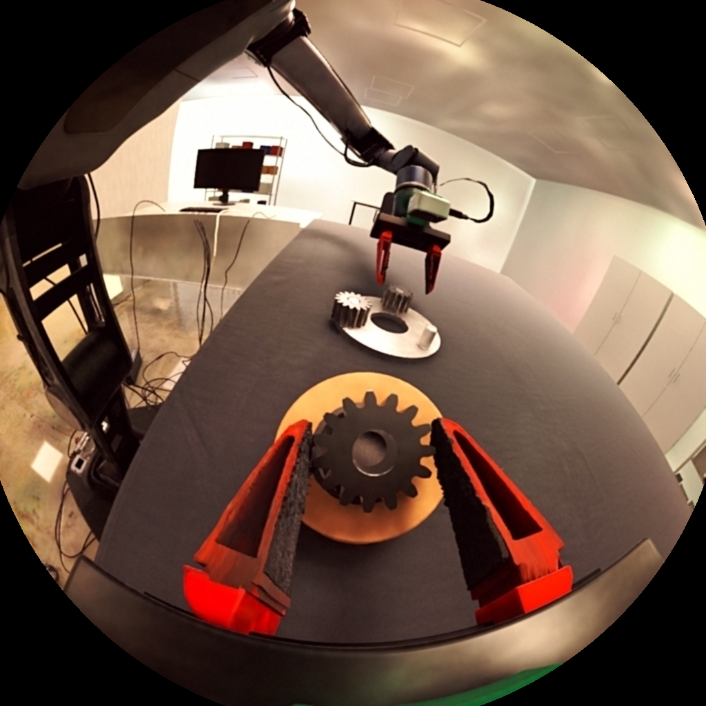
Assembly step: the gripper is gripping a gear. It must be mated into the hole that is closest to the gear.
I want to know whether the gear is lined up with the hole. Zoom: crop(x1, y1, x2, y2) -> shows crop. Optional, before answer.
crop(260, 380, 450, 570)
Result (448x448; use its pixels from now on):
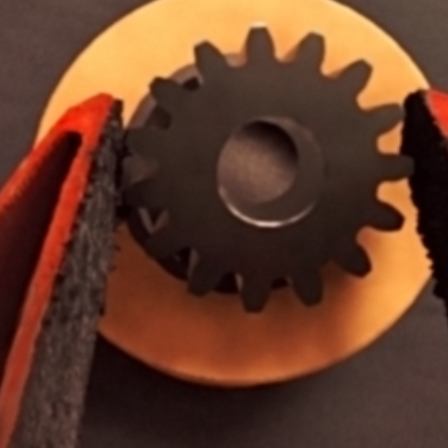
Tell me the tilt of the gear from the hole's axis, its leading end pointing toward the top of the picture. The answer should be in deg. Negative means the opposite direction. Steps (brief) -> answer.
Leading end at (256, 161)
20 mm back along its center line: (268, 168)
If it were straight, that would be at (257, 128)
The difference has a component of 38.8 px toward the bottom of the picture
At about 6.38 px/mm, that's 38.8 / 6.38 = 6.1 mm
Its back end leans asin(6.1 / 20) = 18° that way, so its leading end points toward the top of the picture
So: 18
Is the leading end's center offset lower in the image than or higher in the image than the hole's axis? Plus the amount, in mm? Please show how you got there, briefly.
Leading end at (256, 161), hole at (241, 167)
Gap along the axis ≈ 8.3 mm
Pushed straight in, it lands at (256, 171)
Its miss has a component of 4.9 px toward the bottom of the picture
Scale that way ≈ 4.94 px/mm
Offset = 4.9 / 4.94 = 1.0 mm
So: lower, 1.0 mm
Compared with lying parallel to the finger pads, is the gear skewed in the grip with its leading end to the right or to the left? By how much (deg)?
left, 1°
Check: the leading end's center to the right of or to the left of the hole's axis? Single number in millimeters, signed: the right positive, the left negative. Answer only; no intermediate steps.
2.9
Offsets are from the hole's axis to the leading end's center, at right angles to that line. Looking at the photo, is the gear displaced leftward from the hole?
No
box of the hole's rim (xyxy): [131, 66, 351, 275]
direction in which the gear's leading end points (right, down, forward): [-0.02, 0.31, 0.95]
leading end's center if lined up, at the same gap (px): (240, 156)
